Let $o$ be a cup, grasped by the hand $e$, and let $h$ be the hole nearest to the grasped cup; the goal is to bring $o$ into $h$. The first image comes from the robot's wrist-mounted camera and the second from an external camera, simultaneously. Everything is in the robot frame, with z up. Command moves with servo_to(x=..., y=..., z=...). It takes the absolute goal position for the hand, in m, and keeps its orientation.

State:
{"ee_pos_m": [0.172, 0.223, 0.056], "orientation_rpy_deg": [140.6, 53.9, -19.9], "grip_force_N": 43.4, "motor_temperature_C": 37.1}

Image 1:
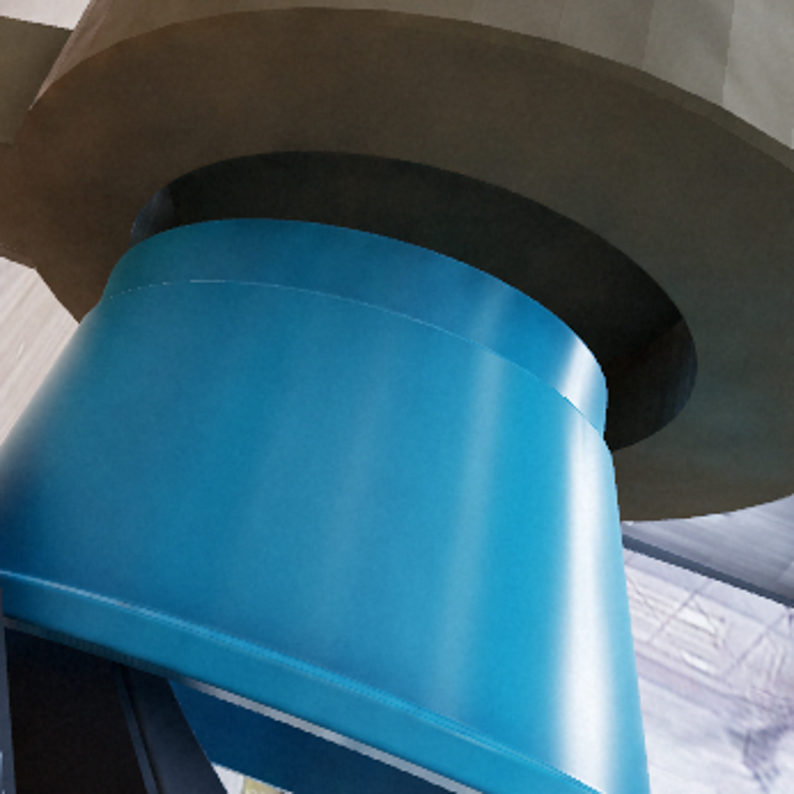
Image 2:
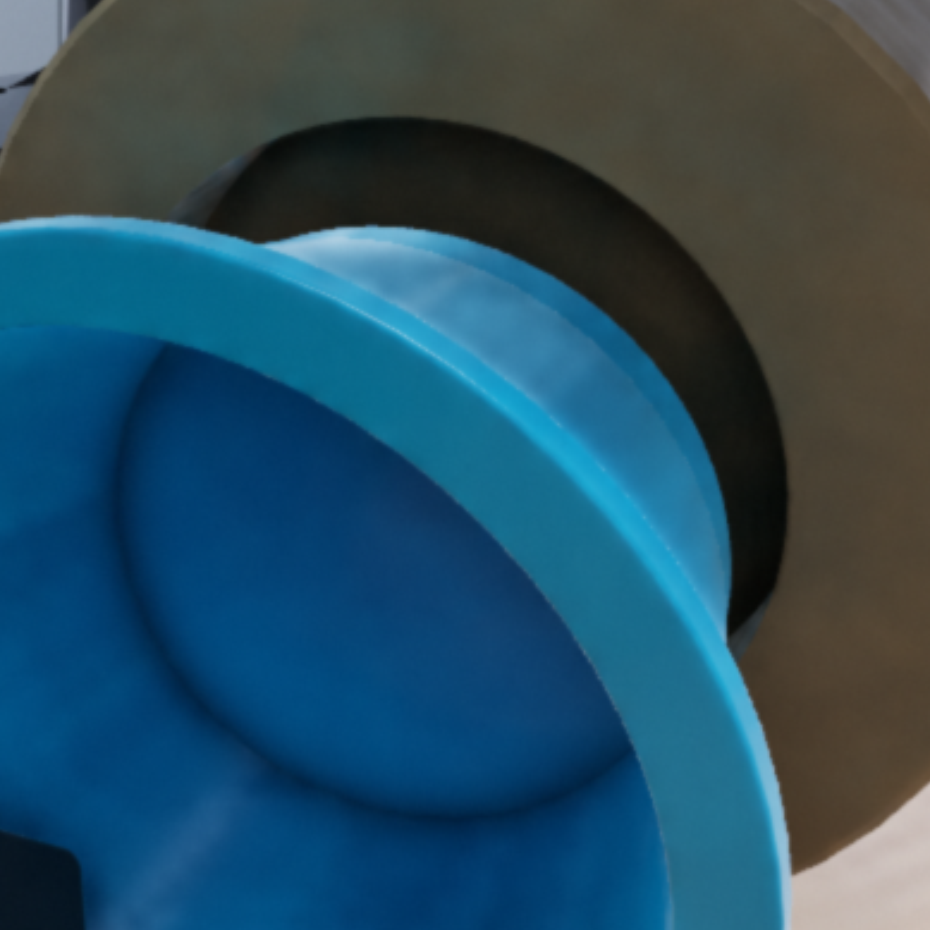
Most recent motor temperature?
37.1 C
